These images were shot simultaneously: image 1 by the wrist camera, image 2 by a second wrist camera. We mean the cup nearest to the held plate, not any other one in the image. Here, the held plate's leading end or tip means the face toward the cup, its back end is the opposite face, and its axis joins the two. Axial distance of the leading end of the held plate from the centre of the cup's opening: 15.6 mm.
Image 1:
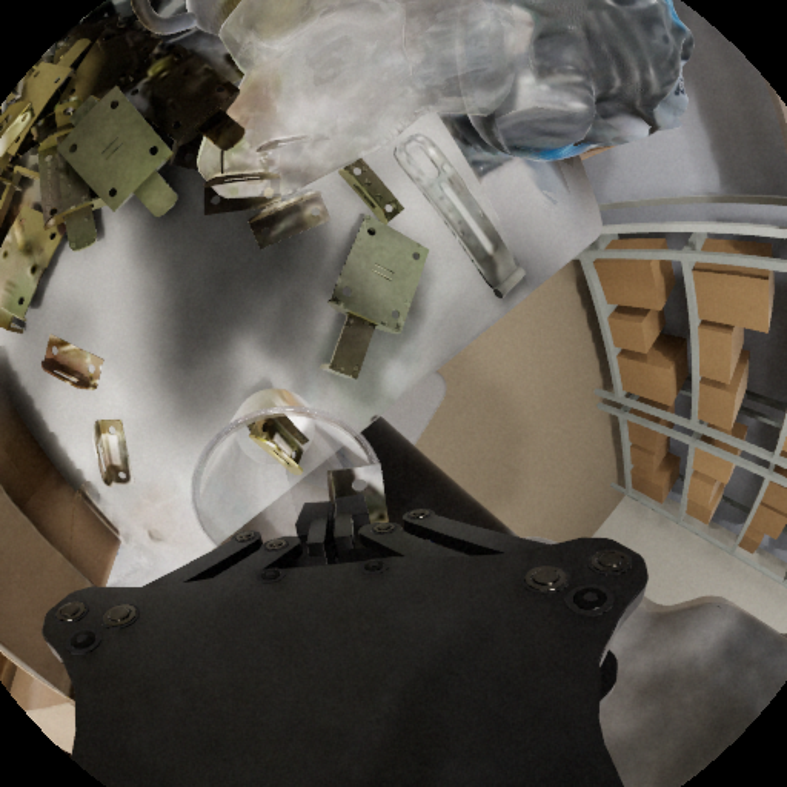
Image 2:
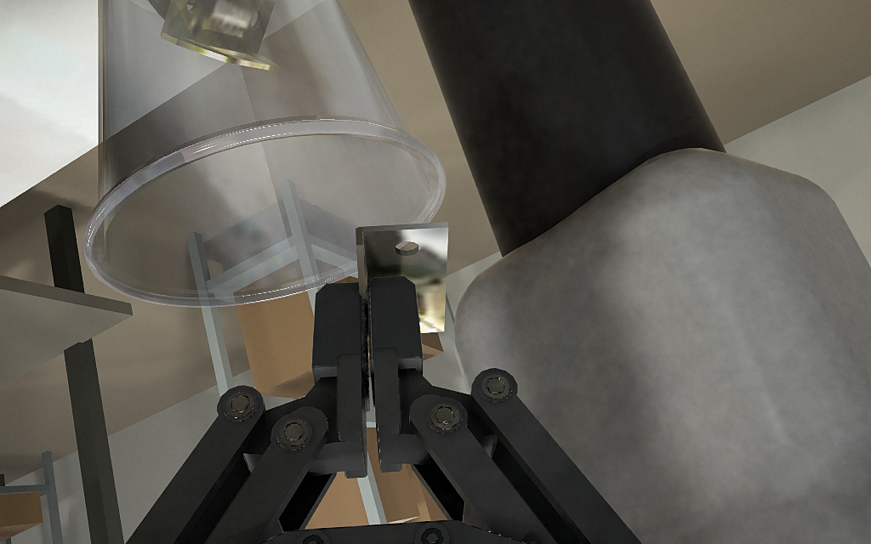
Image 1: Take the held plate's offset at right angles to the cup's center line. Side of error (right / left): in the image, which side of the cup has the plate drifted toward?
Right

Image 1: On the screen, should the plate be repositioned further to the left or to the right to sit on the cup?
It should be repositioned further to the left.

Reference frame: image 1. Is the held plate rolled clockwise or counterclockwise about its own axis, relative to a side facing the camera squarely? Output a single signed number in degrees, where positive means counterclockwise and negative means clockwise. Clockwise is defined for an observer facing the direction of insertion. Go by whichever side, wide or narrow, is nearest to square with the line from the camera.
1.8

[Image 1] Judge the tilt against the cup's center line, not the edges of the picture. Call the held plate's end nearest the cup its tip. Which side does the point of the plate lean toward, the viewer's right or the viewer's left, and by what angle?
The viewer's right, 11.6°

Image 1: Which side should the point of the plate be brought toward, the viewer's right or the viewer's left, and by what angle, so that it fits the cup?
The viewer's left, 11.6°

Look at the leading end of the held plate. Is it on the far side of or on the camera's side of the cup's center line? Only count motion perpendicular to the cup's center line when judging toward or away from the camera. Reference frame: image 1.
Far side

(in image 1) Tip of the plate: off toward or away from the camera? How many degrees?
Away, 12.2°

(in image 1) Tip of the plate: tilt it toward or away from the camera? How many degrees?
Toward, 12.2°
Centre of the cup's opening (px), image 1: (289, 502)
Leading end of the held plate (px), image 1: (363, 522)
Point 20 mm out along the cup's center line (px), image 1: (298, 538)
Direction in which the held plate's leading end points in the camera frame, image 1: [-0.15, -0.12, 0.98]
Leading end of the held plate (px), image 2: (404, 282)
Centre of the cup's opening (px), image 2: (277, 232)
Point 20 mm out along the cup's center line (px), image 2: (301, 325)
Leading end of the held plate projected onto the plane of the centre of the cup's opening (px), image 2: (383, 214)
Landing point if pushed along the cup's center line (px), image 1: (349, 497)

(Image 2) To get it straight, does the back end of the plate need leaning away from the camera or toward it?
Away from the camera

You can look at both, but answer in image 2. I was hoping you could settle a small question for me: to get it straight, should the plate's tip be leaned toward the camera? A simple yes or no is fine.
Yes

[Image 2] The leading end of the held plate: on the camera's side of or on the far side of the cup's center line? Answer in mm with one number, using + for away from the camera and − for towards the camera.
5.0

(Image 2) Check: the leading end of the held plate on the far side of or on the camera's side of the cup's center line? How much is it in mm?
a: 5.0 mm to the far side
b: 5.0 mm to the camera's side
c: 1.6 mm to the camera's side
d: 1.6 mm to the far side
a
